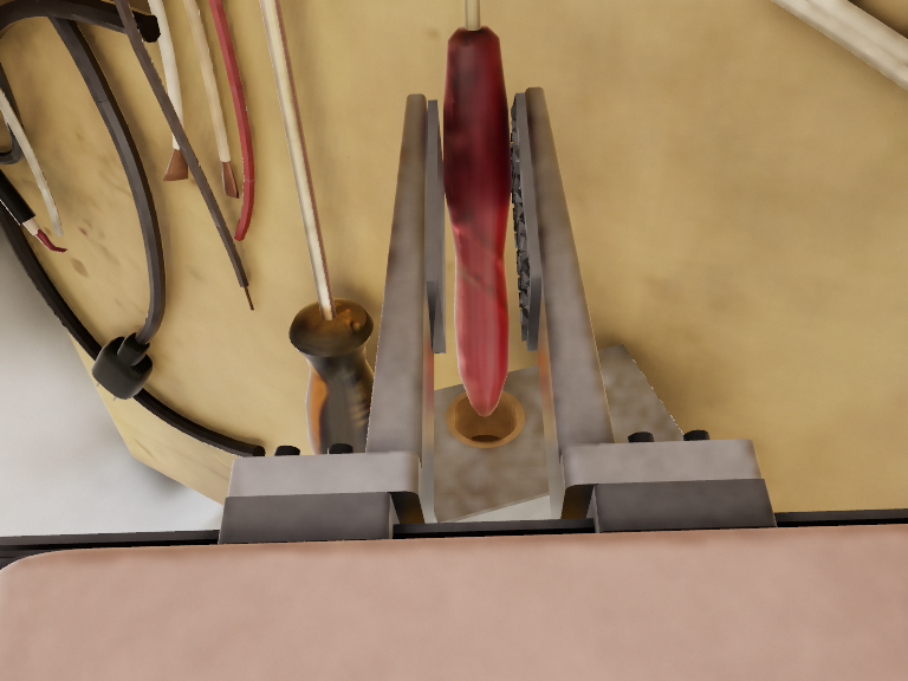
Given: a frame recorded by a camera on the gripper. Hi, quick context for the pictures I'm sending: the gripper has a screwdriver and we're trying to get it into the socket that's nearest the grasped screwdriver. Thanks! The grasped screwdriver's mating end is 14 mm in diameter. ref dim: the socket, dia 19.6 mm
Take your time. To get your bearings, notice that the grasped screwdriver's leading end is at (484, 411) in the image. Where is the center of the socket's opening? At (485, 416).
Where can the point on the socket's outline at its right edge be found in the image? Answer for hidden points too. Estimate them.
(518, 416)

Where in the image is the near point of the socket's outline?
(485, 442)

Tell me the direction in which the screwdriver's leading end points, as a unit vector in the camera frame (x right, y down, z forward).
[0.05, 0.76, 0.65]

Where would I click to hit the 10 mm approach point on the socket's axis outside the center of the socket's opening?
(485, 393)

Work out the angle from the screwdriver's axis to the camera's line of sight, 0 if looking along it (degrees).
44

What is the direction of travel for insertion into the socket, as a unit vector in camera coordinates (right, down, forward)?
[0.03, 0.72, 0.69]

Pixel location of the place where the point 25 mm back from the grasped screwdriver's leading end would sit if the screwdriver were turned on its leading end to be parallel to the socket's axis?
(484, 350)

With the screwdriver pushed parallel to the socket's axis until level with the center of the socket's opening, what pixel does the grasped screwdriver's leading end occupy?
(484, 422)

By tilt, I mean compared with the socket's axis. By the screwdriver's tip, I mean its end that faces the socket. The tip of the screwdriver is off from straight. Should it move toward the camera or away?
away

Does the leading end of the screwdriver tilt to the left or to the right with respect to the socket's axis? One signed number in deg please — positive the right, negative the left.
+1

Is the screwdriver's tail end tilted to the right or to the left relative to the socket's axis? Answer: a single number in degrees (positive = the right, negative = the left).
-1
